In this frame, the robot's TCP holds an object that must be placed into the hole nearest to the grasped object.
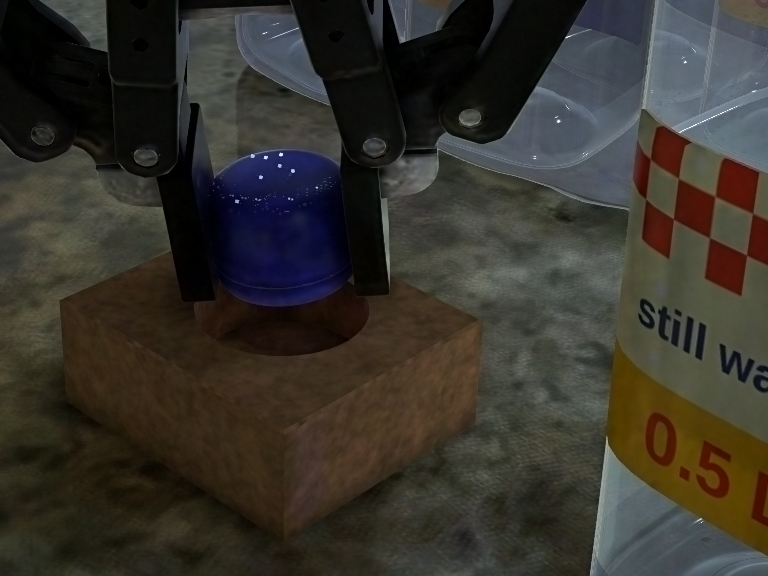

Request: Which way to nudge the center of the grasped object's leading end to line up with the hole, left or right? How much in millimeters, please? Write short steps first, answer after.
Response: Lower end at (288, 272), hole at (281, 308)
Gap along the axis ≈ 4.8 mm
Pushed straight in, it lands at (287, 292)
Its miss has a component of 6.2 px right
Scale that way ≈ 4.76 px/mm
Offset = 6.2 / 4.76 = 1.3 mm
Answer: 1.3 mm left

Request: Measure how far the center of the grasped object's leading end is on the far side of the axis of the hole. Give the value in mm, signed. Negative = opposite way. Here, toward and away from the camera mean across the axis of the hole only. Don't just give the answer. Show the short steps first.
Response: Lower end at (288, 272), hole at (281, 308)
Gap along the axis ≈ 4.8 mm
Pushed straight in, it lands at (287, 292)
Its miss has a component of 16.2 px to the far side
Scale that way ≈ 2.45 px/mm
Offset = 16.2 / 2.45 = 6.6 mm
Answer: 6.6
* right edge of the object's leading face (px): (356, 267)
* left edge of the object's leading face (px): (219, 277)
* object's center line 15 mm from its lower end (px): (281, 210)
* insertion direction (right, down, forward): [-0.04, 0.86, 0.51]
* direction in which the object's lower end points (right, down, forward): [0.06, 0.85, 0.52]
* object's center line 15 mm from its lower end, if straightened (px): (288, 209)
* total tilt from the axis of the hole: 5 deg
